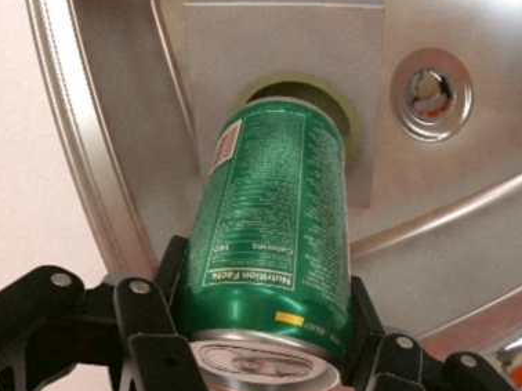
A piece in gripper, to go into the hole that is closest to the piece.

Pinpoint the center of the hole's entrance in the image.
(293, 135)

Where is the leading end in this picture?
(281, 144)

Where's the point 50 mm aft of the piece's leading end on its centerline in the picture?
(270, 235)

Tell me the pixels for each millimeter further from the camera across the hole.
1.7

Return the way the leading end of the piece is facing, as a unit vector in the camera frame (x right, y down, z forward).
[0.08, -0.60, 0.80]

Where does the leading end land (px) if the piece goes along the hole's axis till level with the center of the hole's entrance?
(293, 113)

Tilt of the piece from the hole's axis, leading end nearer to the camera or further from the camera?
Nearer

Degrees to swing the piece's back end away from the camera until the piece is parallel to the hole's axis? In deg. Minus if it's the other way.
-10

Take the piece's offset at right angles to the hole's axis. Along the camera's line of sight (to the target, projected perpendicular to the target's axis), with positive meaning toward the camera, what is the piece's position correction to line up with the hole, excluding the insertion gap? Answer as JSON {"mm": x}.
{"mm": -12.2}

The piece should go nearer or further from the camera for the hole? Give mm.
Further, 12.2 mm.

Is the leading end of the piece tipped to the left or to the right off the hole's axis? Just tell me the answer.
Left
